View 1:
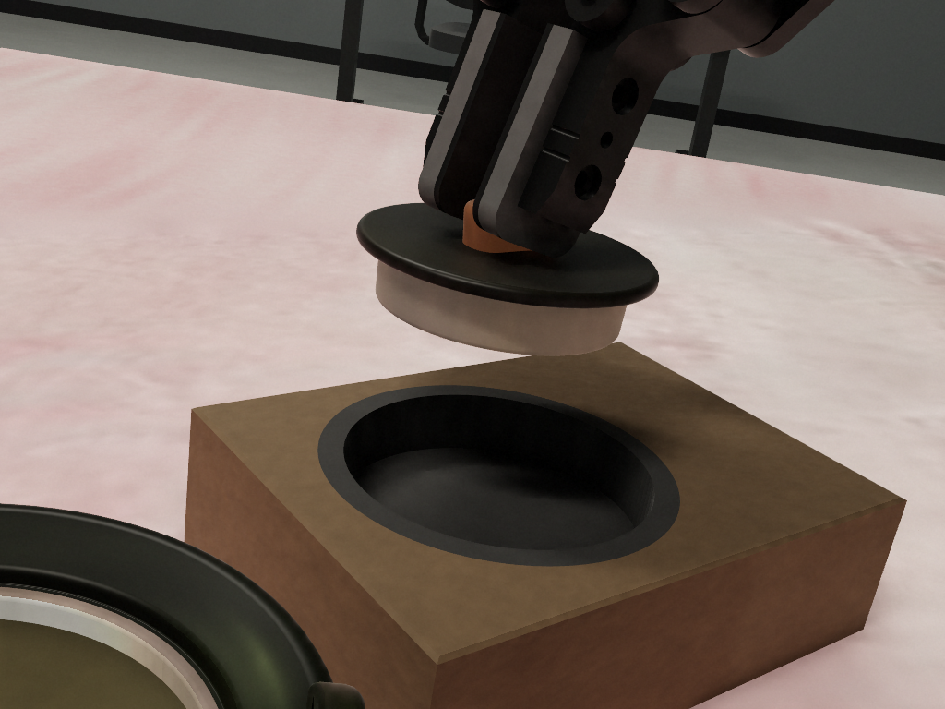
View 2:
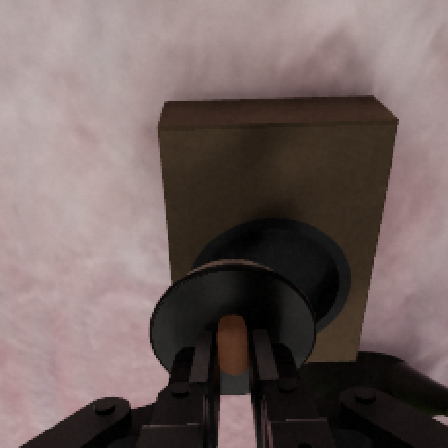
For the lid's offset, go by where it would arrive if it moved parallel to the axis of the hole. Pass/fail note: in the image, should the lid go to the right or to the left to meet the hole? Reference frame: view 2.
To the right

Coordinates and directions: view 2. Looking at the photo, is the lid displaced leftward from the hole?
Yes

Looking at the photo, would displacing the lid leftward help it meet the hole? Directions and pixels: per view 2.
No

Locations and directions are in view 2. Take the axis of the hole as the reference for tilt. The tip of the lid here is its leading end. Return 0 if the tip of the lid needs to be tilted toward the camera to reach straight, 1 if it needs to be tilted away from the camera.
0

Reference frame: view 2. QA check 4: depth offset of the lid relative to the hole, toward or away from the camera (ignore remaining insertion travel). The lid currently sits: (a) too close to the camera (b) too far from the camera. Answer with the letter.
a

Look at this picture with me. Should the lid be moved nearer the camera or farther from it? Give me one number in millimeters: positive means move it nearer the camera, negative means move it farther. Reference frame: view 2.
-9.2 mm

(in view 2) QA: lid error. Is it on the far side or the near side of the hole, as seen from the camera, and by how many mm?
Near side, 9.2 mm
